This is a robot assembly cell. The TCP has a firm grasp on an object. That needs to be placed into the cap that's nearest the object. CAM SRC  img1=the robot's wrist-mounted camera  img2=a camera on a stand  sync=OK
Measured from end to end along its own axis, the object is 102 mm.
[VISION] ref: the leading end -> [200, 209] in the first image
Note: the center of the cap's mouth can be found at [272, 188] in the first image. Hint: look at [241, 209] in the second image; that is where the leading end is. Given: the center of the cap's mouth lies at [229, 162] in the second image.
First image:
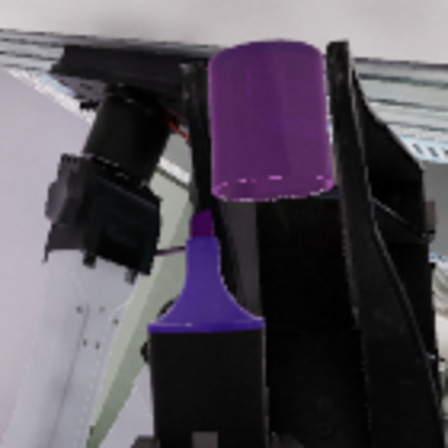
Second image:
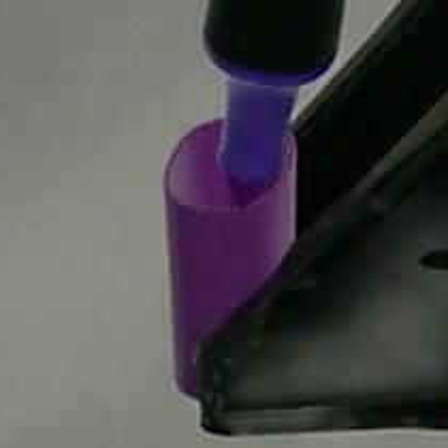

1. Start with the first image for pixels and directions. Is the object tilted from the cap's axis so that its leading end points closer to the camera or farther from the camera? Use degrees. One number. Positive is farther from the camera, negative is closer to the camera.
-10

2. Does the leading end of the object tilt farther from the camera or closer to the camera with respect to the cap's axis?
Closer
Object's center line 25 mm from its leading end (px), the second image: [270, 39]

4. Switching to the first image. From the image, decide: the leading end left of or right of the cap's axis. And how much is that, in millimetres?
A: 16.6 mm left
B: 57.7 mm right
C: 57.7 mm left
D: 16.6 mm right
A

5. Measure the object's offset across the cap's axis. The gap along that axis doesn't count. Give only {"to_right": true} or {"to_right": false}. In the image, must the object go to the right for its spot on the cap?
{"to_right": true}
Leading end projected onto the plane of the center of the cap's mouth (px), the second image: [242, 225]
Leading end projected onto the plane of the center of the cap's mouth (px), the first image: [200, 199]
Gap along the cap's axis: 2.3 mm

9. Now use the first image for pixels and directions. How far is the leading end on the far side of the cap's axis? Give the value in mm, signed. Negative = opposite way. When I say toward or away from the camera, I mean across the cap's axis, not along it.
+5.3
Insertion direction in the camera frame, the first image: [-0.05, -0.99, 0.09]
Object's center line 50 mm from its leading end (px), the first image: [210, 420]

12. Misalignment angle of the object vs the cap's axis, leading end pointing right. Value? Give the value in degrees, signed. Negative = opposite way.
+1
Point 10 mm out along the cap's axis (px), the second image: [227, 94]
